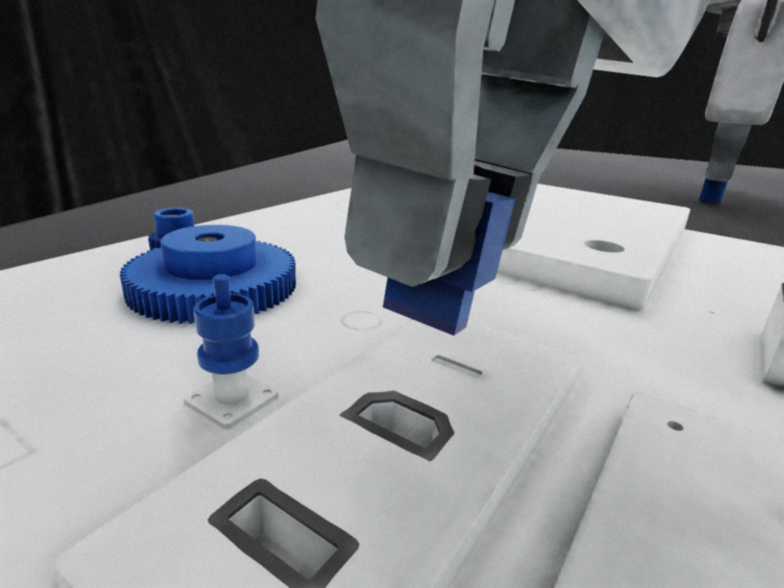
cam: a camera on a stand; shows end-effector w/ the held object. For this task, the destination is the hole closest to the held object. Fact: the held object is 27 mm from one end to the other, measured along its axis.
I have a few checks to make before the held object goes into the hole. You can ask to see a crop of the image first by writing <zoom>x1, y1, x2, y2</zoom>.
<zoom>280, 250, 570, 540</zoom>
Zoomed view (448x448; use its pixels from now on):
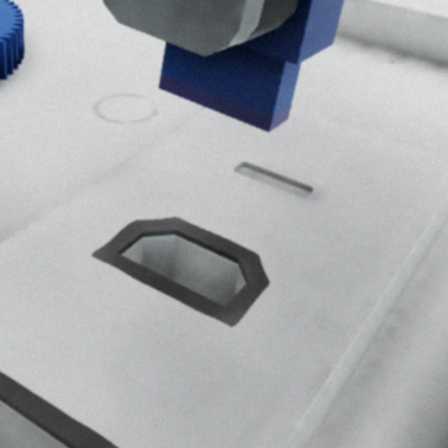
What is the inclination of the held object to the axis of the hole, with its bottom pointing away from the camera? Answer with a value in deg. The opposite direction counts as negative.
-4
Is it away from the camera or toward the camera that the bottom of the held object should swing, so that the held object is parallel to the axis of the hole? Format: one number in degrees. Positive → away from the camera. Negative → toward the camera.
4
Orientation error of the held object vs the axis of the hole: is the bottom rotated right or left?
left
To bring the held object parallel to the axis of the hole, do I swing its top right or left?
left
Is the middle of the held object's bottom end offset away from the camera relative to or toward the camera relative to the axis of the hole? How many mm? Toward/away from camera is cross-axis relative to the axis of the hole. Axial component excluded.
away, 2 mm
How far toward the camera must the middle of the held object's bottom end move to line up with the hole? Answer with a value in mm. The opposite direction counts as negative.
2
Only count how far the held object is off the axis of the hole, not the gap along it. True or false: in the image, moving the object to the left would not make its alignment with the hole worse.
True
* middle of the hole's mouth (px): (188, 260)
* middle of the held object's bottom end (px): (225, 101)
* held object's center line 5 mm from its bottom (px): (232, 67)
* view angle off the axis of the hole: 51 degrees
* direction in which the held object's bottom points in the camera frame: [-0.16, 0.92, 0.35]
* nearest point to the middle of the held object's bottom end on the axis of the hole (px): (198, 107)
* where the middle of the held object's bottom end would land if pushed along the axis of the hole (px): (213, 252)
